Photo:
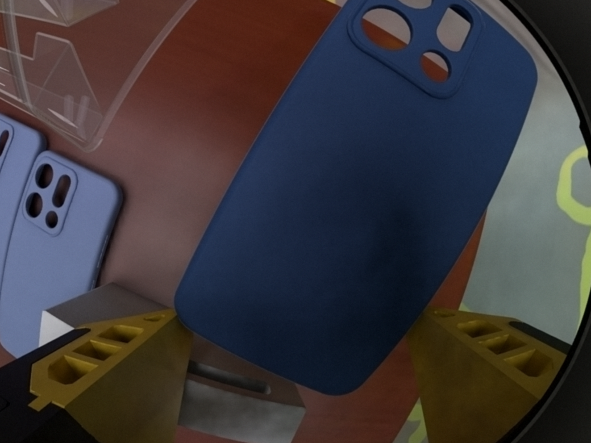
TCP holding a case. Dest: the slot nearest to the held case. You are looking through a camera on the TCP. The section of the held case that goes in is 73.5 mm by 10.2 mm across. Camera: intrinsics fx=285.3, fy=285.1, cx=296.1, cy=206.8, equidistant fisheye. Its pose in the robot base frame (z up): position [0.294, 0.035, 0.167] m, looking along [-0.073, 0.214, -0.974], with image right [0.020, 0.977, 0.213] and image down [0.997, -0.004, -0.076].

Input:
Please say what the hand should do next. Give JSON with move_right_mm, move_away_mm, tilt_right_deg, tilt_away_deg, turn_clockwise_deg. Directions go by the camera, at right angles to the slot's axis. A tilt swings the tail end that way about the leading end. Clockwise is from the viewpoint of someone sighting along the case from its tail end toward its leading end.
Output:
{"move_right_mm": -27.2, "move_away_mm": 8.0, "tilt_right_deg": -10, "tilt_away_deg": 16, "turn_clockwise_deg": -6}

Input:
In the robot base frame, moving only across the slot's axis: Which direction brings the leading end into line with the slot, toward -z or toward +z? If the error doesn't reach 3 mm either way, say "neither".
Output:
-z

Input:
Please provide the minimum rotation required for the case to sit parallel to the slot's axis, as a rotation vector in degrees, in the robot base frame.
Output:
[-6, -15, 8]

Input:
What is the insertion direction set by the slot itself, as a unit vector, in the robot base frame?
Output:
[0.93, -0.36, 0.00]
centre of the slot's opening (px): [181, 363]
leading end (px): [259, 361]
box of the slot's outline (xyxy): [95, 324, 269, 393]
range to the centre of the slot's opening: 12.0 cm
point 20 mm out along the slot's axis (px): [194, 319]
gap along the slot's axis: 16 mm
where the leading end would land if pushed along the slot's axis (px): [246, 396]
